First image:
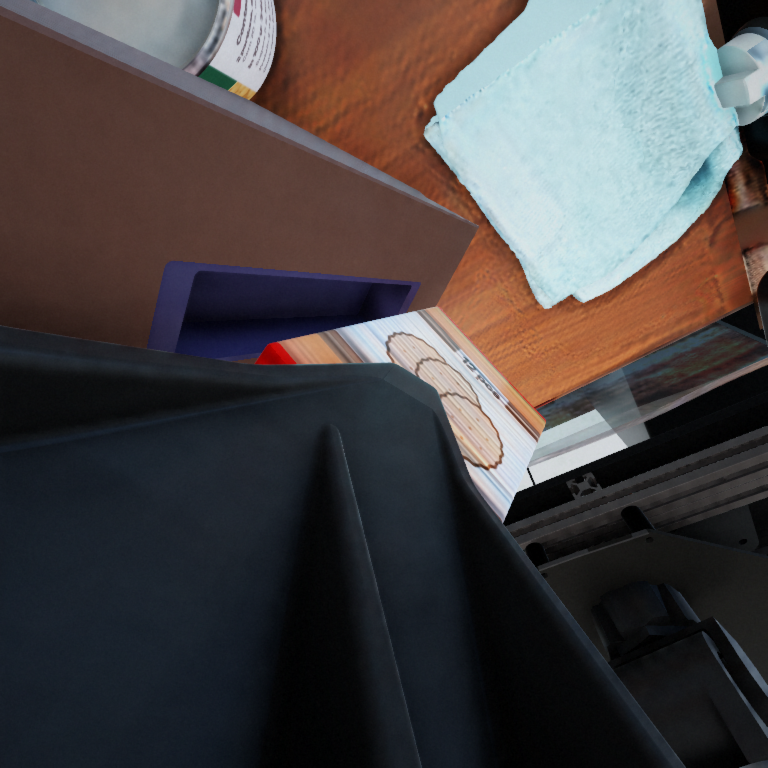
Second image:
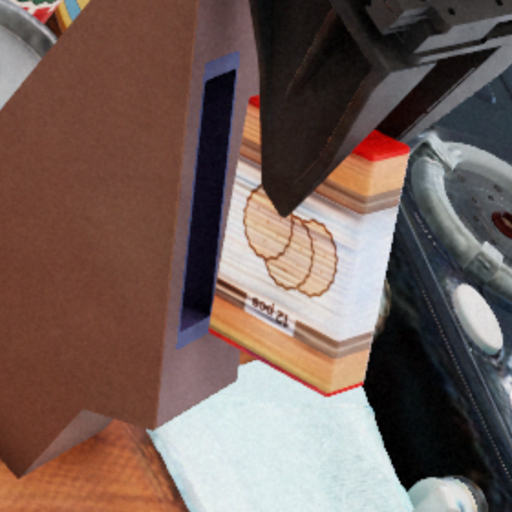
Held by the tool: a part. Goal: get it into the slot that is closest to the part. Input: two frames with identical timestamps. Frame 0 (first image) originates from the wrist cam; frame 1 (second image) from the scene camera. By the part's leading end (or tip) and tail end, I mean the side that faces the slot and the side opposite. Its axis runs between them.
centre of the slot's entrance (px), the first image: (324,314)
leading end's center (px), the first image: (360,340)
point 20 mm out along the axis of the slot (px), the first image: (382,358)
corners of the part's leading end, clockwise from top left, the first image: (266,340), (438,304), (405,340), (223,404)
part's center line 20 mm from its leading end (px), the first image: (415,402)
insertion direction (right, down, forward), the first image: [-0.74, -0.58, 0.34]
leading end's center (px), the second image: (245,211)
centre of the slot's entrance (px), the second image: (207,201)
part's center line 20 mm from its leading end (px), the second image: (296,236)
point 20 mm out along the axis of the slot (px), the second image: (268,217)
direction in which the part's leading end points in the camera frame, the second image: [-0.68, -0.36, 0.64]
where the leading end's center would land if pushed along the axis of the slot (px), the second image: (208,201)
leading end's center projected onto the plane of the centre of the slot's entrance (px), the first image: (324,313)
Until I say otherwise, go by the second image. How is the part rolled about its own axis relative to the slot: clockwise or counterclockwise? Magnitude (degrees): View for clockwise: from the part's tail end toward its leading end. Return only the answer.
counterclockwise, 1°
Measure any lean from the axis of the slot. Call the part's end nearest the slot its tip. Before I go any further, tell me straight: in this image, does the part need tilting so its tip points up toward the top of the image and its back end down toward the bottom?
No
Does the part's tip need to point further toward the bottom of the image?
Yes
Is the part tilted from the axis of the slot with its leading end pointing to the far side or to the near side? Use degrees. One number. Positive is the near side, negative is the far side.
-12
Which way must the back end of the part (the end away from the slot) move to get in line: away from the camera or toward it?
Away from the camera
